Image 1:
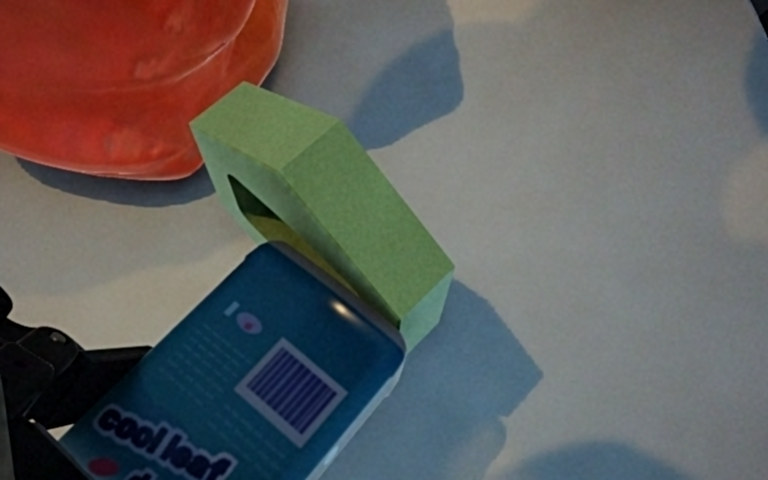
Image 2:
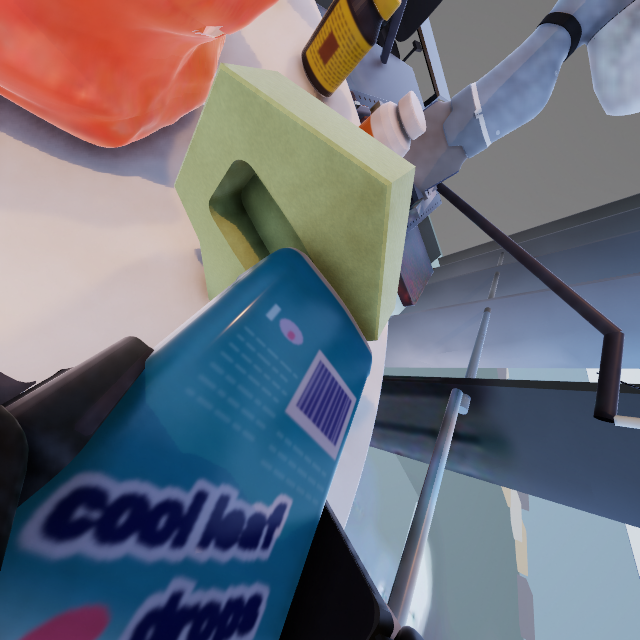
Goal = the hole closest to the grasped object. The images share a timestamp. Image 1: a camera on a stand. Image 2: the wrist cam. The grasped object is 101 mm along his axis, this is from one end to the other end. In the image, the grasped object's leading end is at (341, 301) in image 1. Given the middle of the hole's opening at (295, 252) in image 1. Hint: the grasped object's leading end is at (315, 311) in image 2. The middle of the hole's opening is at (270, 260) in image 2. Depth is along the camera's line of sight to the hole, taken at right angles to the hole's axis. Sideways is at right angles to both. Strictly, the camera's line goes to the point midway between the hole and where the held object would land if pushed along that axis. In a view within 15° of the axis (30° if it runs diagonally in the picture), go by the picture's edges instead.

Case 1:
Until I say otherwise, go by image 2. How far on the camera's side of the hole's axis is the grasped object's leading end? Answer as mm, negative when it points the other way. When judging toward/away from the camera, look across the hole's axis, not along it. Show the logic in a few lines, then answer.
Image 2: leading end at (315, 311), hole at (270, 260)
Image 1: leading end at (341, 301), hole at (295, 252)
Let g be the gap along the axis, d the offset away from image 2's camera, and s the offset downward in image 2
s ≈ 28.4 mm
In image 2 it looks -3.5 mm out along the axis: 0.78 g + 0.62 d - 0.12 s = -3.5
In image 1 it looks -0.4 mm out along the axis: 0.98 g + 0.18 d - 0.11 s = -0.4
Solving: g = 3.7 mm, d = -4.7 mm
Final answer: 4.7
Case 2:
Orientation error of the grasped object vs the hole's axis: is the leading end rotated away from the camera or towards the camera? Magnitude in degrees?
3° away
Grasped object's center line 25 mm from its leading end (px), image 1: (288, 358)
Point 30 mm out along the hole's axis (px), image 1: (229, 311)
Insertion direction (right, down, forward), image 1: [0.70, -0.65, 0.31]
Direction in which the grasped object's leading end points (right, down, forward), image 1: [0.63, -0.67, 0.40]
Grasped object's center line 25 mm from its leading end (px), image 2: (285, 357)
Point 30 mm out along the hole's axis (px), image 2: (213, 298)
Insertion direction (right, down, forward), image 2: [0.51, -0.59, 0.62]
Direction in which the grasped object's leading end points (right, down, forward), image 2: [0.41, -0.65, 0.64]
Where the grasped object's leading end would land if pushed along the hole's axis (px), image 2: (320, 306)
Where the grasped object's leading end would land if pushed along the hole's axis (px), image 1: (349, 293)
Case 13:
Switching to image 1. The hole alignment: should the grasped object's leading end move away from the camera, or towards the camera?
Away
